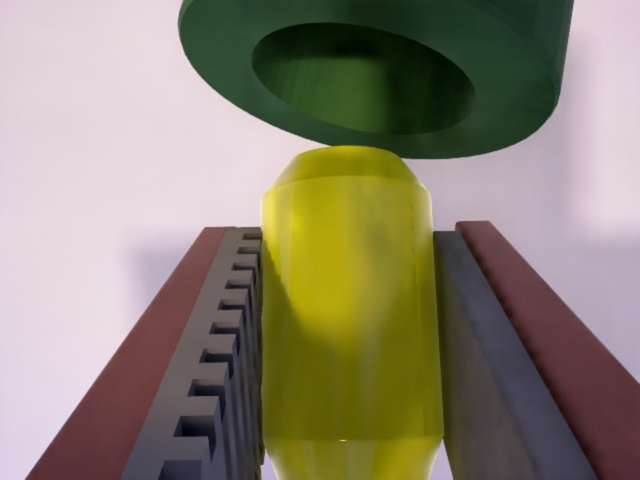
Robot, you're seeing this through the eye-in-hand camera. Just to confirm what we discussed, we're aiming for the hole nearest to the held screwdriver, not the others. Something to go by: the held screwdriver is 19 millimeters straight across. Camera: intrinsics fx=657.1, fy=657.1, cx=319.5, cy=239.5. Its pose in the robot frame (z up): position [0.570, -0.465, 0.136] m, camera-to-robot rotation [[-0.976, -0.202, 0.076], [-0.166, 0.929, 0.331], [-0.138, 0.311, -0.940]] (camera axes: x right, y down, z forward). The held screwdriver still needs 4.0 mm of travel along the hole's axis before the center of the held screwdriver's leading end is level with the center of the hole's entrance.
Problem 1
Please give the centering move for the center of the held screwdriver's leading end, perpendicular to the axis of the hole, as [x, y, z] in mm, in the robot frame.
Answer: [-0.9, -6.2, 10.0]
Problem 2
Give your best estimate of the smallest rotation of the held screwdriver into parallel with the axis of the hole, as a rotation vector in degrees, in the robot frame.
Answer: [0, 7, -12]
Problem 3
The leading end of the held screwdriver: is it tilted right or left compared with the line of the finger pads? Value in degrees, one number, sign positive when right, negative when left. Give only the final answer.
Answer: 0
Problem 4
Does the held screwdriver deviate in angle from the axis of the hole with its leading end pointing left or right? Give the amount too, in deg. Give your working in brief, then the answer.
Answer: Leading end at [343, 165]
30 mm back along its center line: [353, 442]
If it were straight, that would be at [283, 435]
The difference has a component of 69.8 px right
At about 9.75 px/mm, that's 69.8 / 9.75 = 7.2 mm
Its back end leans asin(7.2 / 30) = 14° that way, so its leading end points left
Answer: Left, 14°
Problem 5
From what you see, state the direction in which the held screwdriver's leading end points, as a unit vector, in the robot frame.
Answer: [0.24, -0.83, -0.51]
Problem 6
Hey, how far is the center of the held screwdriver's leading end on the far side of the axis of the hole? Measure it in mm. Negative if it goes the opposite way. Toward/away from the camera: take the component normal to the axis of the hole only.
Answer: 11.8
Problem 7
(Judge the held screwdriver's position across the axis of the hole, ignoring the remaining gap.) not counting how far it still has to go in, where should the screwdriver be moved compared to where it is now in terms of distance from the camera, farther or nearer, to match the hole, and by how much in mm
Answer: nearer, 11.8 mm
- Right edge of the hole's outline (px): [472, 111]
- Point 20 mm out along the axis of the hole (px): [317, 287]
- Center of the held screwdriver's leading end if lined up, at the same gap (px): [353, 125]
